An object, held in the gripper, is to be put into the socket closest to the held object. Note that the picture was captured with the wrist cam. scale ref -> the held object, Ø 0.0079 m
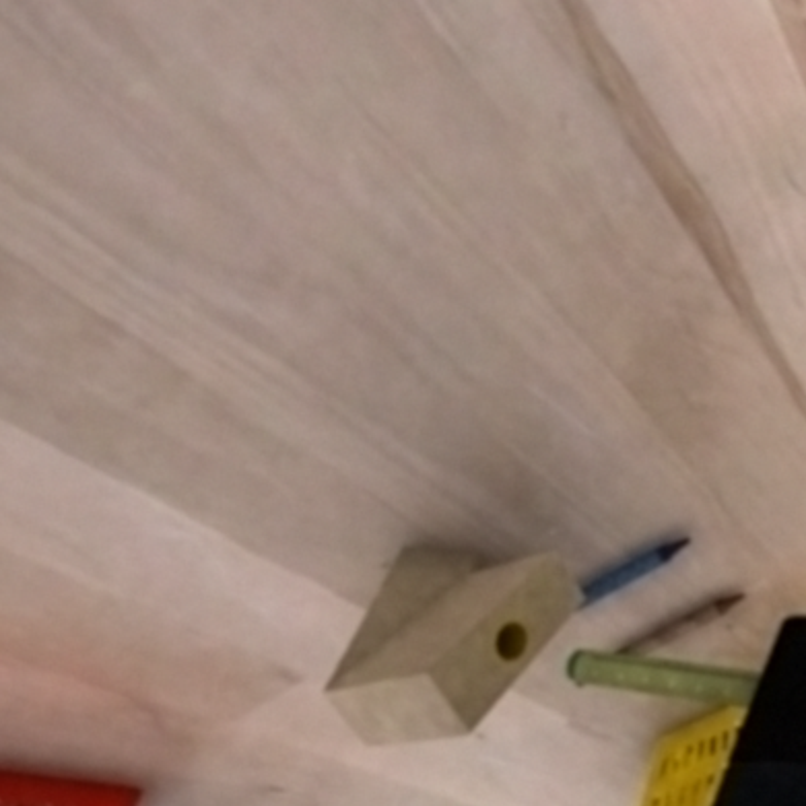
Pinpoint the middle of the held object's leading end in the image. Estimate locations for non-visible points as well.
[574, 664]

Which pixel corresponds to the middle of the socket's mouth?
[511, 641]

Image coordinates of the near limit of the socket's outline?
[495, 643]

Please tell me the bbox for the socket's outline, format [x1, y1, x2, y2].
[495, 621, 527, 661]

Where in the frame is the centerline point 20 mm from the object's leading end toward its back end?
[642, 674]

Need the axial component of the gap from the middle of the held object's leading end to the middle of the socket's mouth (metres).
0.0291

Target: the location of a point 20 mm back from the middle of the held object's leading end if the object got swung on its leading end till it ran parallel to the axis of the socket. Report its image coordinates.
[635, 654]

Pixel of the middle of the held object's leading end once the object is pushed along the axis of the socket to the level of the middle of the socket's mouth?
[497, 677]

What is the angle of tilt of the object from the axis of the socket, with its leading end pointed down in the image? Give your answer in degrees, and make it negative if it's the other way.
-14

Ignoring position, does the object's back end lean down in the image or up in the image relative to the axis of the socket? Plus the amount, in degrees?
14° down

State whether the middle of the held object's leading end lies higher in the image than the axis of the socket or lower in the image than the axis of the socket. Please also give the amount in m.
0.0089 m lower

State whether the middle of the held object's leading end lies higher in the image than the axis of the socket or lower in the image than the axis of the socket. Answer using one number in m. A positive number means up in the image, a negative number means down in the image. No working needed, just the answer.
-0.0089

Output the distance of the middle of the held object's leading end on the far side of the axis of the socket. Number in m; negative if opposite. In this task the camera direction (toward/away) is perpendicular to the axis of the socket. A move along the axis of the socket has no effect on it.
-0.0047

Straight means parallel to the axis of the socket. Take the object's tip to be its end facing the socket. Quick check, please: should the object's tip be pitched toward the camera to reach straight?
No

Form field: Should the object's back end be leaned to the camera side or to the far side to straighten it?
The back end should be leaned 9° to the camera side.

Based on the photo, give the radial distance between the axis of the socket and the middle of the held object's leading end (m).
0.0101
